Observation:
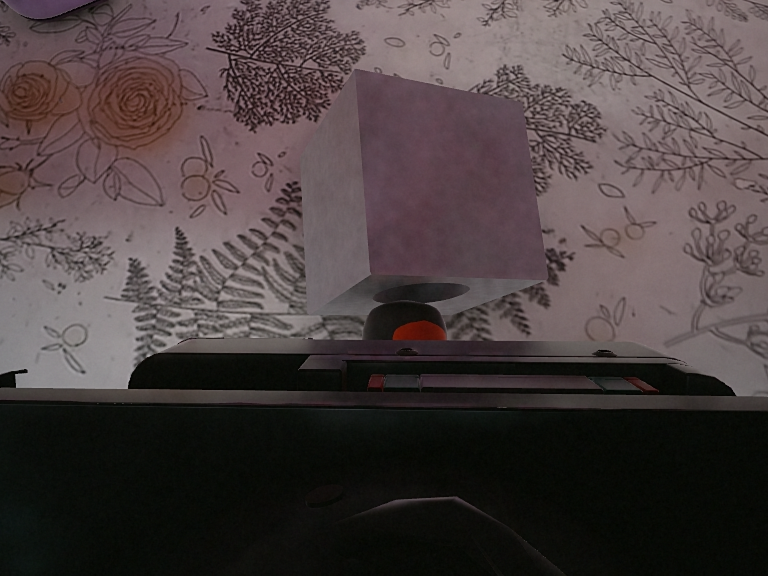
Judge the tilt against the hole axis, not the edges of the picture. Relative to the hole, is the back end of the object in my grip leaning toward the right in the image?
No
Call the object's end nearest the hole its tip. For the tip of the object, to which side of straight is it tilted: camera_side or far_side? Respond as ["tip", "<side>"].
["tip", "far_side"]
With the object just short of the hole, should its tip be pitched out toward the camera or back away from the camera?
Out toward the camera
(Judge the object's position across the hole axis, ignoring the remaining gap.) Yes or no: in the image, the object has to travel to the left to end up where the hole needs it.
No
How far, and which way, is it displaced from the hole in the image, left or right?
5 mm left
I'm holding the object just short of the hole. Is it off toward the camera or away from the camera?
It's off toward the camera.
